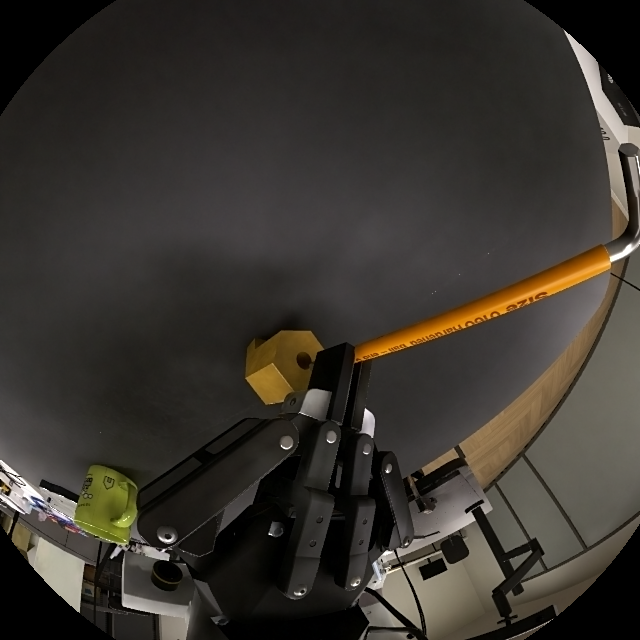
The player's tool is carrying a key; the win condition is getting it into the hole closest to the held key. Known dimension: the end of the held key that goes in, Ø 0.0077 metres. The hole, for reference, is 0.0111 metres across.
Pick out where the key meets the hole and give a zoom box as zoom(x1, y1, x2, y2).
zoom(250, 330, 350, 430)
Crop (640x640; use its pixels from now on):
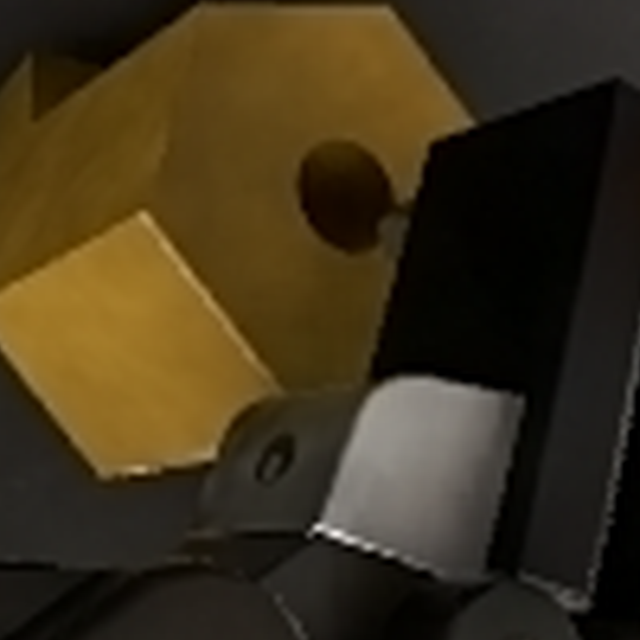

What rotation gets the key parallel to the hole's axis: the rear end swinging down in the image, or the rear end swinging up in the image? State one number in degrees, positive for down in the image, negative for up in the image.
-4.4

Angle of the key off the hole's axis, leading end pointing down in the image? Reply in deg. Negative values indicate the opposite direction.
-4.4

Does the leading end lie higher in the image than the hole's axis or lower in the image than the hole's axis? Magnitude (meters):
0.0056 m lower

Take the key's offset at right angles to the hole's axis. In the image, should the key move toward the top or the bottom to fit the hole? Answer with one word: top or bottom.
top

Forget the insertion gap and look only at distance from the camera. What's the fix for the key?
Move it away from the camera.
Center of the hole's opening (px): (347, 196)
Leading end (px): (401, 240)
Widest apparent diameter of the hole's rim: 121 px
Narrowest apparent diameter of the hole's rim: 92 px
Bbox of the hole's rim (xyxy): [297, 138, 396, 254]
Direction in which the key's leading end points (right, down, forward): [-0.62, 0.32, 0.72]
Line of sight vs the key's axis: 38.5°
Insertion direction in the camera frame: [-0.63, 0.40, 0.67]
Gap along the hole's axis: 0.0074 m
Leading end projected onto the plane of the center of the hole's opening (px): (351, 262)
